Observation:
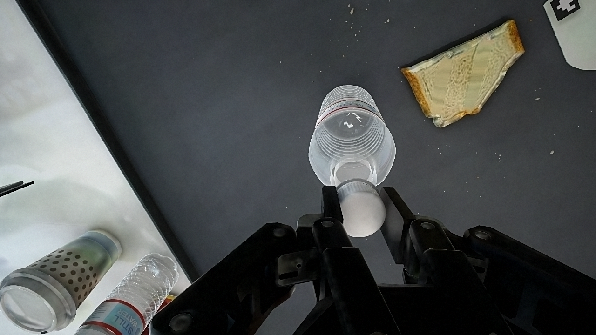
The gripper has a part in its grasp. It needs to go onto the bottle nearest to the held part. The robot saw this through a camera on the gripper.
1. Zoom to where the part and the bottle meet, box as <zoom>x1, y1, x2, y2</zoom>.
<zoom>310, 150, 410, 250</zoom>
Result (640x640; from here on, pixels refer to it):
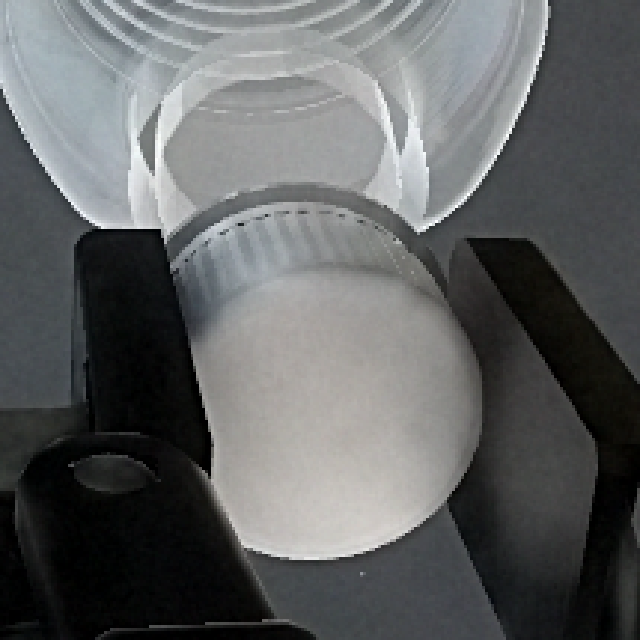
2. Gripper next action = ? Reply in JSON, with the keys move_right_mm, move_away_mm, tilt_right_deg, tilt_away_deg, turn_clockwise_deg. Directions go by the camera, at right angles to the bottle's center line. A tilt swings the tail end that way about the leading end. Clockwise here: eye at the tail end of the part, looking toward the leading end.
{"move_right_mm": 0.2, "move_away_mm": -5.4, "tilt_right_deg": -7, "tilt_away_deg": 3, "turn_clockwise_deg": 0}
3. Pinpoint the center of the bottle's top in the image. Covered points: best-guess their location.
(277, 188)
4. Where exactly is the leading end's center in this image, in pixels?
(286, 331)
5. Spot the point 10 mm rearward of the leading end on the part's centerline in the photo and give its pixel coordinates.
(307, 383)
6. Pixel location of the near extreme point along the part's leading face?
(273, 179)
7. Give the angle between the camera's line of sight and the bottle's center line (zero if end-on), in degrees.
23.8
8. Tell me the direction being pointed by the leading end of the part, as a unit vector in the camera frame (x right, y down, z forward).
[0.00, -0.31, 0.95]
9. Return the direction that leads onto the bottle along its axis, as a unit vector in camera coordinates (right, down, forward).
[0.12, -0.37, 0.92]
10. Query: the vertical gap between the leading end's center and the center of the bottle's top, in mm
17
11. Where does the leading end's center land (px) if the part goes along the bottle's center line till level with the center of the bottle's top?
(279, 242)
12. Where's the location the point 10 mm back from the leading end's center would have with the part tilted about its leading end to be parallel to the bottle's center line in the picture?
(291, 390)
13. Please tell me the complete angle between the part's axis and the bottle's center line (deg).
7.9
